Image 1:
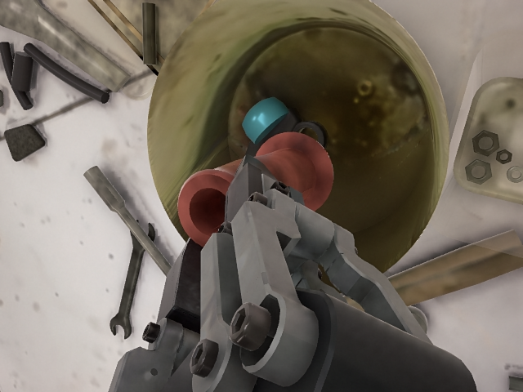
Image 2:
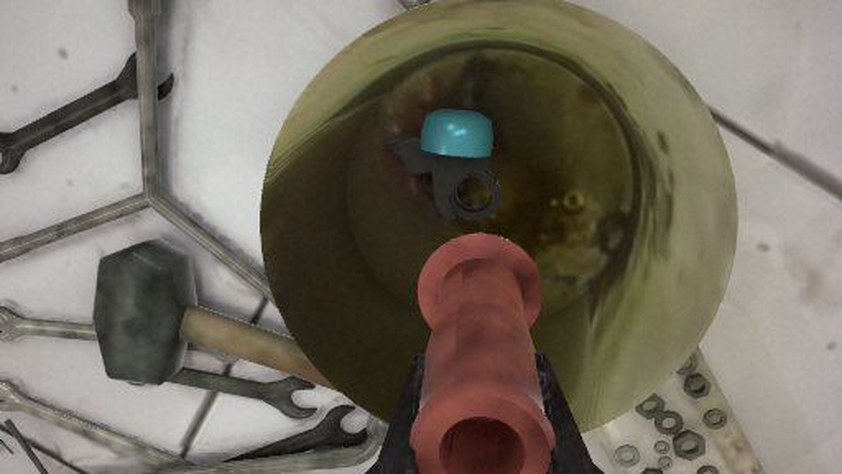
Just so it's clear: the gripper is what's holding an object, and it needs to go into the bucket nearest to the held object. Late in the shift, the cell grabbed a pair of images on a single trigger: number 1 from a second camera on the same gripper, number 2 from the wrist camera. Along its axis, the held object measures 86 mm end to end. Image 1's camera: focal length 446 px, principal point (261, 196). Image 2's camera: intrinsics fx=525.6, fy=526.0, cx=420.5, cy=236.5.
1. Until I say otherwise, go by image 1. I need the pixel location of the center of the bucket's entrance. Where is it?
(278, 150)
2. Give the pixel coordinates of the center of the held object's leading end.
(293, 174)
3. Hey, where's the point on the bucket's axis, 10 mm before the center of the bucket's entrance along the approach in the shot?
(271, 152)
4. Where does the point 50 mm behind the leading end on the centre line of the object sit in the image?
(253, 192)
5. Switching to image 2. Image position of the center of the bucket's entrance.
(486, 248)
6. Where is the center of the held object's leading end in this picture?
(479, 290)
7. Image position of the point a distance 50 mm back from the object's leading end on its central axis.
(480, 361)
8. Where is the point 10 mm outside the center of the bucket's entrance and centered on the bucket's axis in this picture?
(486, 257)
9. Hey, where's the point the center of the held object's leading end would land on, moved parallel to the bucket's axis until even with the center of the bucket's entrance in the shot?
(479, 287)
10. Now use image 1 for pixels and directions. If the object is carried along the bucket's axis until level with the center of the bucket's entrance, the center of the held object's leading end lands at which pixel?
(295, 173)
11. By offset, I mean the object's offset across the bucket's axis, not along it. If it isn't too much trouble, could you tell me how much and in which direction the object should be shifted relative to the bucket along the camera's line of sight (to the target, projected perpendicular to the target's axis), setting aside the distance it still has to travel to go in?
4 mm away from the camera
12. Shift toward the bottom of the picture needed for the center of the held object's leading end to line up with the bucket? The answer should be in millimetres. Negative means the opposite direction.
-14
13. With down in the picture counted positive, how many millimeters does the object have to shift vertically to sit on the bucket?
-14 mm
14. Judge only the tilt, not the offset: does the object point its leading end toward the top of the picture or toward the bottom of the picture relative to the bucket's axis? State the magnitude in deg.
down, 1°
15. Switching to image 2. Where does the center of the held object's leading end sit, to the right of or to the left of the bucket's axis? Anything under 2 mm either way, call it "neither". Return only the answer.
left
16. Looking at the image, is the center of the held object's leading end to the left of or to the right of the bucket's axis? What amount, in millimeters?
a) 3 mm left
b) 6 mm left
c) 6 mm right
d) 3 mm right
a
